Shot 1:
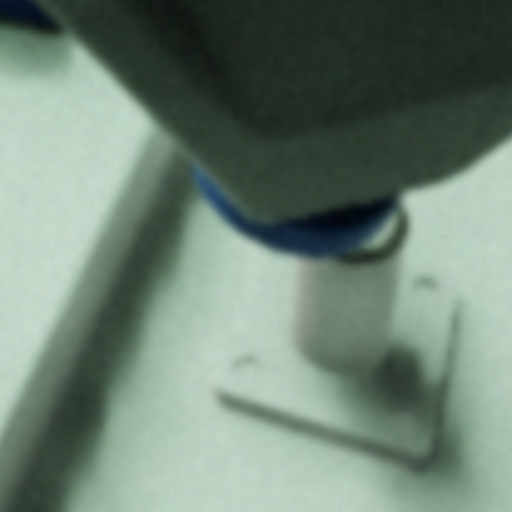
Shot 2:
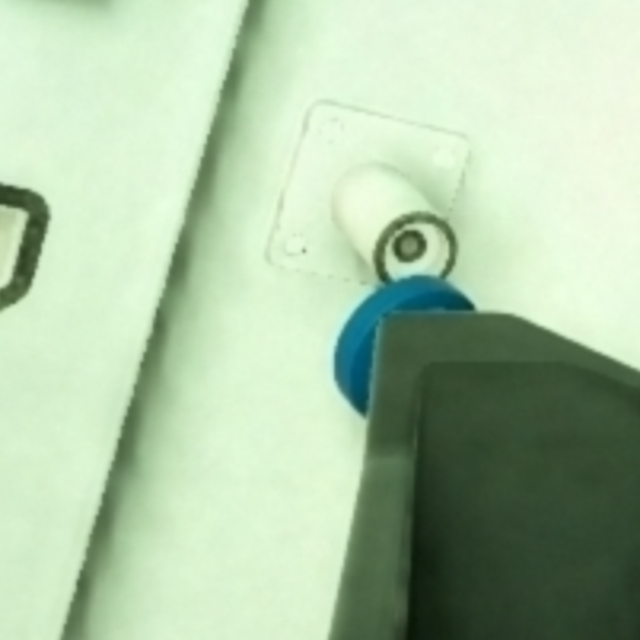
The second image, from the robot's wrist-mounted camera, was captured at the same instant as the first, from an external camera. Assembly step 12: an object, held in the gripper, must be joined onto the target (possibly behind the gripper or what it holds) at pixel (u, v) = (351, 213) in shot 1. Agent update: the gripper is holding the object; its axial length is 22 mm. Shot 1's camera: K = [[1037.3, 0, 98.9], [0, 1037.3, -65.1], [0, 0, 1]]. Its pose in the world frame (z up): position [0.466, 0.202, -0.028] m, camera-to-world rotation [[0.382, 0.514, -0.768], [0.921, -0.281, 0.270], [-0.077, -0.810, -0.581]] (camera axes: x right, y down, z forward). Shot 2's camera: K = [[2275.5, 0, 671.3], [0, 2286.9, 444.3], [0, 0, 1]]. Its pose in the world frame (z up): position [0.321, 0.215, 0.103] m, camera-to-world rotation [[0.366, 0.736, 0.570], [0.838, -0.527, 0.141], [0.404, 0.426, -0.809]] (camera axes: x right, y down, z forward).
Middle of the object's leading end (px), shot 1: (292, 162)
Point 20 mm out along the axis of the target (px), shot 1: (371, 11)
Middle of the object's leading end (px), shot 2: (399, 342)
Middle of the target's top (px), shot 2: (417, 254)
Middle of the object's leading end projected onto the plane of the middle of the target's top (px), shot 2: (367, 300)
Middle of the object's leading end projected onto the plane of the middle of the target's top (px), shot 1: (288, 257)
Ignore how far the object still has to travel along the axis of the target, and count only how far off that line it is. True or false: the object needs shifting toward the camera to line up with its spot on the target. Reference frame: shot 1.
False
